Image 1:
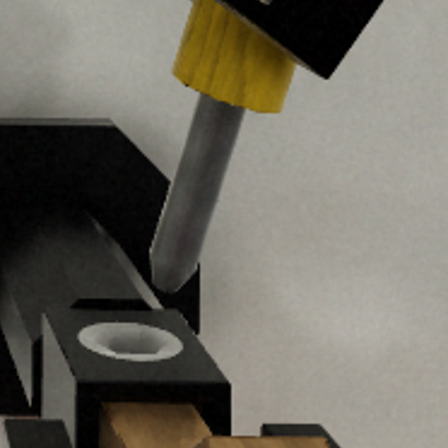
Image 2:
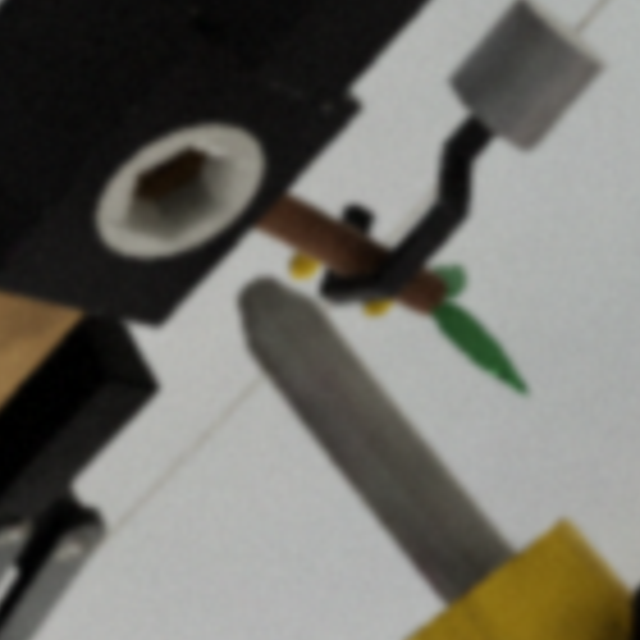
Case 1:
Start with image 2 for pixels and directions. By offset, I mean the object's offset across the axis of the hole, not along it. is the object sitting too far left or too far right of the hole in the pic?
too far right
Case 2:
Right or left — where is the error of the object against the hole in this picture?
Right
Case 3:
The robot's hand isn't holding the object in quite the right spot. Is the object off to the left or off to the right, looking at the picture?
It's off to the right.
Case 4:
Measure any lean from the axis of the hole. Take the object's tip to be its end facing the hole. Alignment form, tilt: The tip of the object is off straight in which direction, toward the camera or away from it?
The tip is off straight by 15° toward the camera.
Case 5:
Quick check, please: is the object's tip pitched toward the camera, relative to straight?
Yes
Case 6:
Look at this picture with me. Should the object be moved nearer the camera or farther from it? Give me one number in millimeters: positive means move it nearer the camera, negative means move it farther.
+4.4 mm
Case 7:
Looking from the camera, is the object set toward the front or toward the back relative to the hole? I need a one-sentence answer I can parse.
It is set toward the back.
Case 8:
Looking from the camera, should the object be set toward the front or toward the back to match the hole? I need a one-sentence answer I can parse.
It should be set toward the front.
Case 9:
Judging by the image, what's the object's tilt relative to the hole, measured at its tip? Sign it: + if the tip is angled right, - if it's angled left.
-4°
